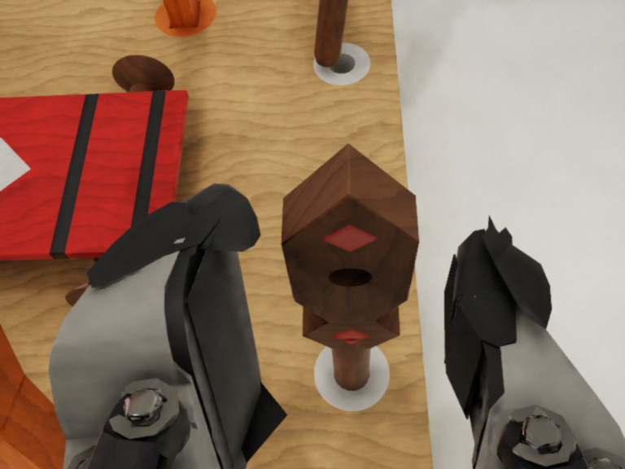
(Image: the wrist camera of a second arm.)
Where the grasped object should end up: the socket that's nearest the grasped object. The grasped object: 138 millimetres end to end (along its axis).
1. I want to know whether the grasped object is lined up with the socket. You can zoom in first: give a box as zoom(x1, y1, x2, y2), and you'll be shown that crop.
zoom(260, 0, 370, 110)
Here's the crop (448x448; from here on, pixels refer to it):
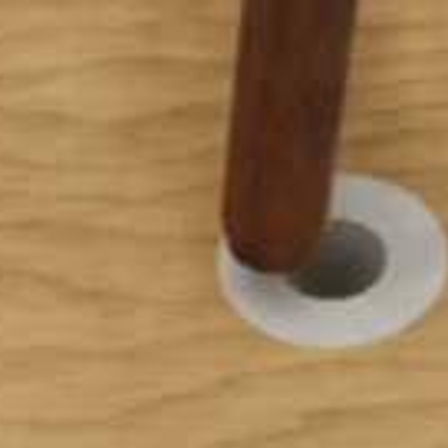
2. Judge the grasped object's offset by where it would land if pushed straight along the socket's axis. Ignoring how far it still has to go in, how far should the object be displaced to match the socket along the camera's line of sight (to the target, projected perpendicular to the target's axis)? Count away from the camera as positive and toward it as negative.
+1.5 mm
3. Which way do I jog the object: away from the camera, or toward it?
away
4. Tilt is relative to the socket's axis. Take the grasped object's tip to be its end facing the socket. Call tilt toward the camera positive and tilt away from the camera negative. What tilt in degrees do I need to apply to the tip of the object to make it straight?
-7°
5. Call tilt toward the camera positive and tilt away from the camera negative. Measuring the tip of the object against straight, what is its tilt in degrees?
+7°
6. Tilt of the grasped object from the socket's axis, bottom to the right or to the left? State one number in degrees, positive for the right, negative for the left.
-8
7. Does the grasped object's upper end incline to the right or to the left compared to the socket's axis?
right
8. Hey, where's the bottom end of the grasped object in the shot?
[270, 248]
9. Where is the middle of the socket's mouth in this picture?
[332, 258]
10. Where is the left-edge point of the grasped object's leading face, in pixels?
[223, 245]
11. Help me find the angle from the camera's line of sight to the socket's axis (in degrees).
44°
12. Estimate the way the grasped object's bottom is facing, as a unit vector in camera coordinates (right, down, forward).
[-0.08, 0.58, 0.81]
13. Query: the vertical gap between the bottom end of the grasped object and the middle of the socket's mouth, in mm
3.5 mm
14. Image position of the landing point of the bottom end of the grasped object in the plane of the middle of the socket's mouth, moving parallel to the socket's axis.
[271, 272]
